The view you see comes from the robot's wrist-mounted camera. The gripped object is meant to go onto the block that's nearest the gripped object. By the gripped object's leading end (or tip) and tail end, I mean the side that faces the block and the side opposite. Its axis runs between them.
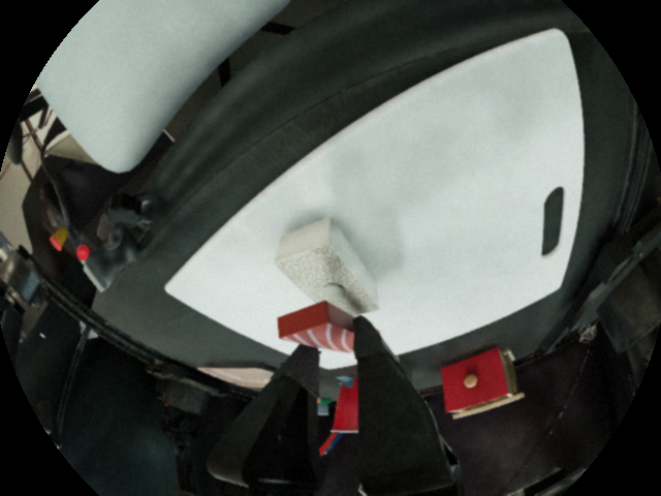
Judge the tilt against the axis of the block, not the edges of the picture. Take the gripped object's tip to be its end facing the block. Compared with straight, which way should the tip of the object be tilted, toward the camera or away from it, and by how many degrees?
Away from the camera, 9°
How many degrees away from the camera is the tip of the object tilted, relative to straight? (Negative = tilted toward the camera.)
-9°
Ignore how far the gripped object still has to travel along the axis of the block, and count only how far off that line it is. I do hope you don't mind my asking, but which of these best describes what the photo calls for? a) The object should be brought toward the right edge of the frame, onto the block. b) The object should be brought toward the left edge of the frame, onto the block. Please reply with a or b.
b
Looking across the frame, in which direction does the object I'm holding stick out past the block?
To the right.
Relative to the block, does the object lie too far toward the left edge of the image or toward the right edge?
It lies too far toward the right edge.
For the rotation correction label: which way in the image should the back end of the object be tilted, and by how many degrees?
Left, 12°
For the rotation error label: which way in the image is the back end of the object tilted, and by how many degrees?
Right, 12°
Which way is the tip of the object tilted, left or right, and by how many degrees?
Left, 12 degrees
